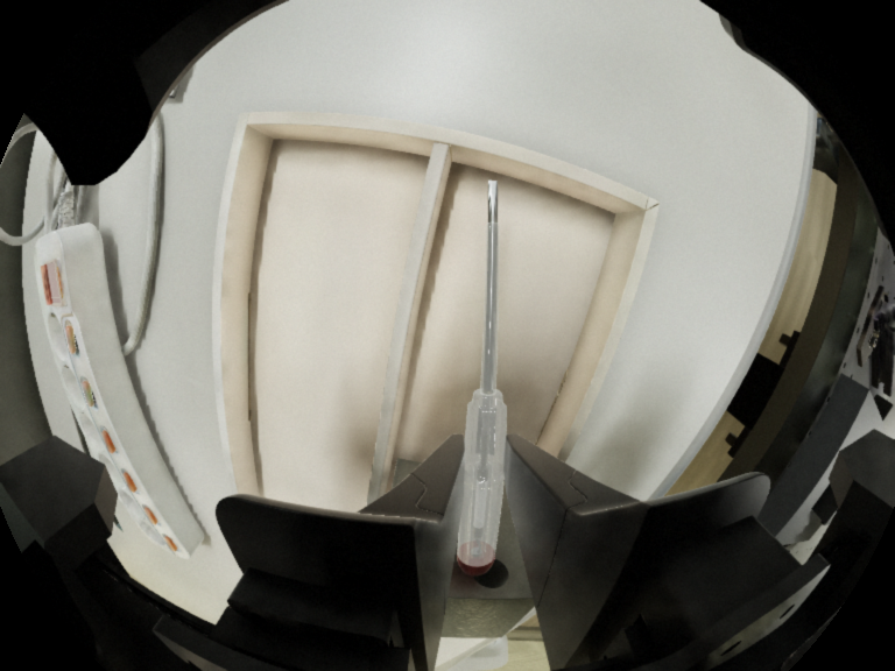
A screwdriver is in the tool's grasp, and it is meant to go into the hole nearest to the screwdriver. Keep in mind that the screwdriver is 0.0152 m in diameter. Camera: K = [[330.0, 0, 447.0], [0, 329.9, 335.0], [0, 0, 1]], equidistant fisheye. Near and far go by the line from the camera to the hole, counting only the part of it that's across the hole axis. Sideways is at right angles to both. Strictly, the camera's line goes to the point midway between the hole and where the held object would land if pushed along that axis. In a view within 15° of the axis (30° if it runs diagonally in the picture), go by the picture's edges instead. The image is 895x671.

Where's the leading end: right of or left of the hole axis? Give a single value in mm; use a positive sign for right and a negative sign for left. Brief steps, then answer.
Leading end at (474,566), hole at (490,572)
Gap along the axis ≈ 3.0 mm
Pushed straight in, it lands at (472,569)
Its miss has a component of 16.2 px left
Scale that way ≈ 2.34 px/mm
Offset = 16.2 / 2.34 = 6.9 mm
So: -6.9
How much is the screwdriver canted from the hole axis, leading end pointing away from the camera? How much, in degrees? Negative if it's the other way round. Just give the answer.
-2
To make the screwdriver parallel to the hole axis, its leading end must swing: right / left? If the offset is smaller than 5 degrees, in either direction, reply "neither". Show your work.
Leading end at (474,566)
50 mm back along its center line: (483,470)
If it were straight, that would be at (518,485)
The difference has a component of 39.1 px left
At about 3.01 px/mm, that's 39.1 / 3.01 = 13.0 mm
Its rear end leans asin(13.0 / 50) = 15° that way, so its leading end points right
So: left
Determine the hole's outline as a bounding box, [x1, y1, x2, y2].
[471, 557, 508, 588]
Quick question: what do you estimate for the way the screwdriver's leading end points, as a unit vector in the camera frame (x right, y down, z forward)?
[-0.01, 0.99, 0.17]
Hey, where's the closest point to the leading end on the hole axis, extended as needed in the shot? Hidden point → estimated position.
(492,569)
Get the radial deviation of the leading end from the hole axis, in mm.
7.6
